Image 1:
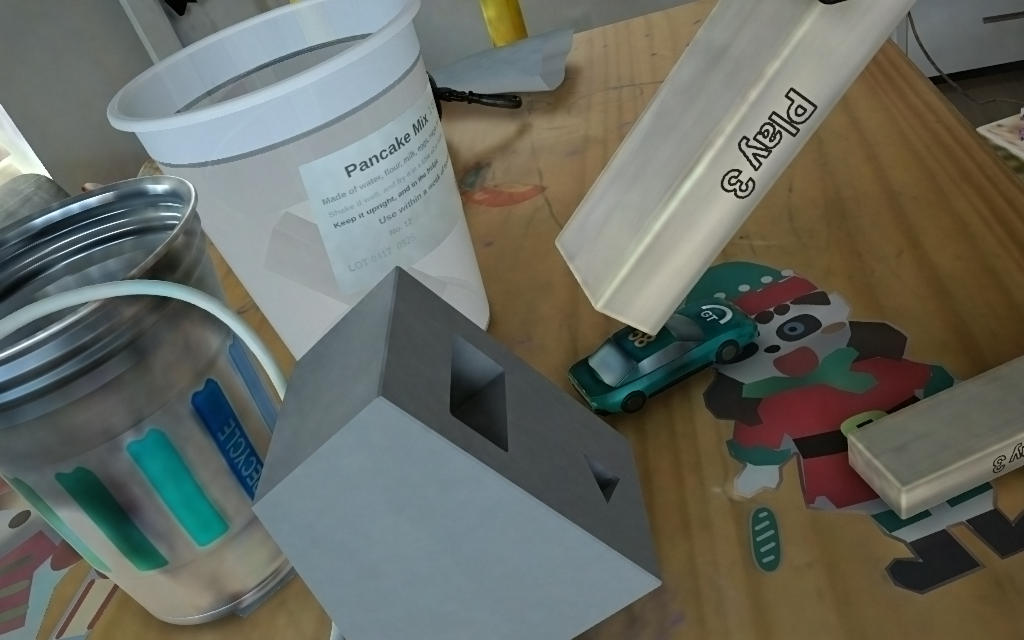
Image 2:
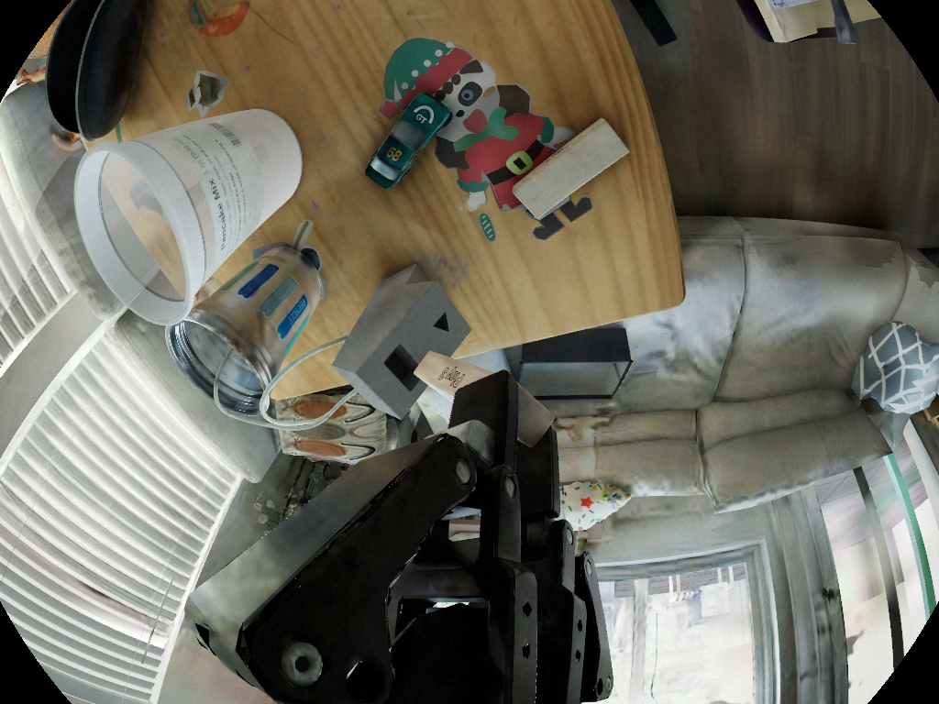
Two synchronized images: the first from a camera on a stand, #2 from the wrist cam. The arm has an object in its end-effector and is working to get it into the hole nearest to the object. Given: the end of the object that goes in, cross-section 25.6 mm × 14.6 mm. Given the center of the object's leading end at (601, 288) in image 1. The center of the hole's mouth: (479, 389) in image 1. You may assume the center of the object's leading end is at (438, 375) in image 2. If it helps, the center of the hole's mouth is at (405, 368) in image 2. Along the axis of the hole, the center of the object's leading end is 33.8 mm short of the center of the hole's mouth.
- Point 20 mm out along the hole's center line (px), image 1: (549, 332)
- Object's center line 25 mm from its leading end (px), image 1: (681, 178)
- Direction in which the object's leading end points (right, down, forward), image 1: [-0.53, 0.77, 0.36]
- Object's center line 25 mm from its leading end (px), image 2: (459, 385)
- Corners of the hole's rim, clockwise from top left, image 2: (399, 343), (425, 373), (410, 392), (383, 362)
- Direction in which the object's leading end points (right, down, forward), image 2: [-0.46, -0.13, 0.88]
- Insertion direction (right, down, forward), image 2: [-0.66, -0.08, 0.75]
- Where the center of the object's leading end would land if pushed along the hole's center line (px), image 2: (405, 368)
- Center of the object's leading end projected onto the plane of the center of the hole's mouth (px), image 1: (478, 388)
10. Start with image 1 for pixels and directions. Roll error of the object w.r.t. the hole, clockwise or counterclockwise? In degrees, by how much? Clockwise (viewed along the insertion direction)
Counterclockwise, 8°
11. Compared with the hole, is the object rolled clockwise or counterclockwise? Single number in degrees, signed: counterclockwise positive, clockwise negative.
8
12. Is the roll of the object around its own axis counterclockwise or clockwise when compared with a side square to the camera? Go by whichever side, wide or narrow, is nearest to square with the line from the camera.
Counterclockwise
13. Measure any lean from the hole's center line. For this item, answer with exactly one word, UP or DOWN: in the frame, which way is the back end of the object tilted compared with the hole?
UP
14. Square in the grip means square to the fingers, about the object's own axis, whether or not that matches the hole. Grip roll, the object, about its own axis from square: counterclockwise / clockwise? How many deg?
Counterclockwise, 7°
